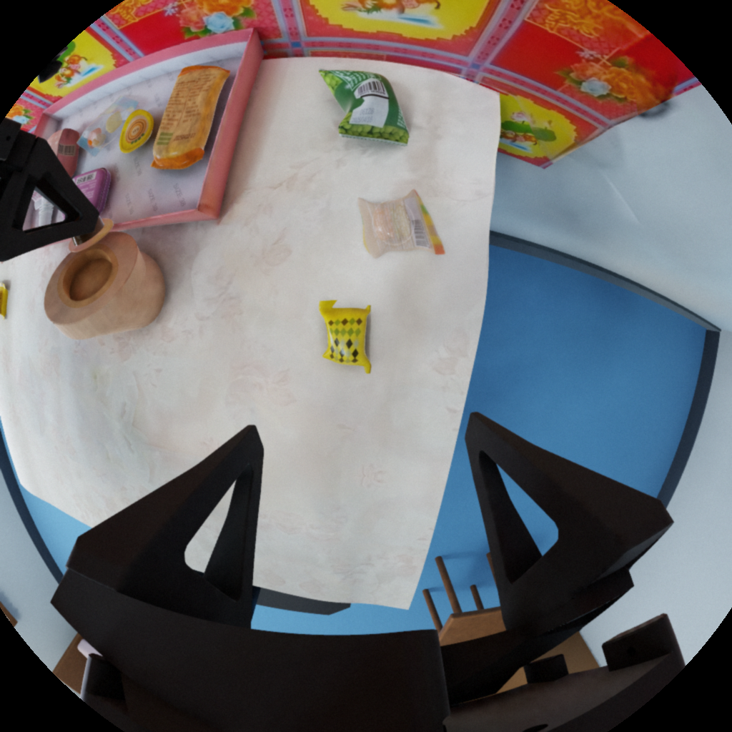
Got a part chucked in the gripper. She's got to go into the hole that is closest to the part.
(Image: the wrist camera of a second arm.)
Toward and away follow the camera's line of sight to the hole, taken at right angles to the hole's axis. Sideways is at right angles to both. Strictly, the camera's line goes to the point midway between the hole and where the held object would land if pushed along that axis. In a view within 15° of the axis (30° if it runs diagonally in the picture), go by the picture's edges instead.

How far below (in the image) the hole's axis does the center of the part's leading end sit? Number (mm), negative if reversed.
-17
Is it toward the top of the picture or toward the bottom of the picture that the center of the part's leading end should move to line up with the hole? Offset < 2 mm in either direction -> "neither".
down
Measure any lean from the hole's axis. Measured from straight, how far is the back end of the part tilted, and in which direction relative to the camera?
13°, away from the camera
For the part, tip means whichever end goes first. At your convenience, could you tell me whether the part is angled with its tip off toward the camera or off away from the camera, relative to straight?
Toward
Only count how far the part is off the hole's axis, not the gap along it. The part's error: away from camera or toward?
Away from the camera.
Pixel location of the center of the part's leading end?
(91, 234)
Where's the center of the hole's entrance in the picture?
(87, 272)
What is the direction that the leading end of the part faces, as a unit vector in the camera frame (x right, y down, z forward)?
[-0.08, 0.57, 0.82]
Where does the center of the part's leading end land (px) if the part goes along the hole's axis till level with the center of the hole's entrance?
(96, 244)
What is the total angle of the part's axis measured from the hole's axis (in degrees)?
13°
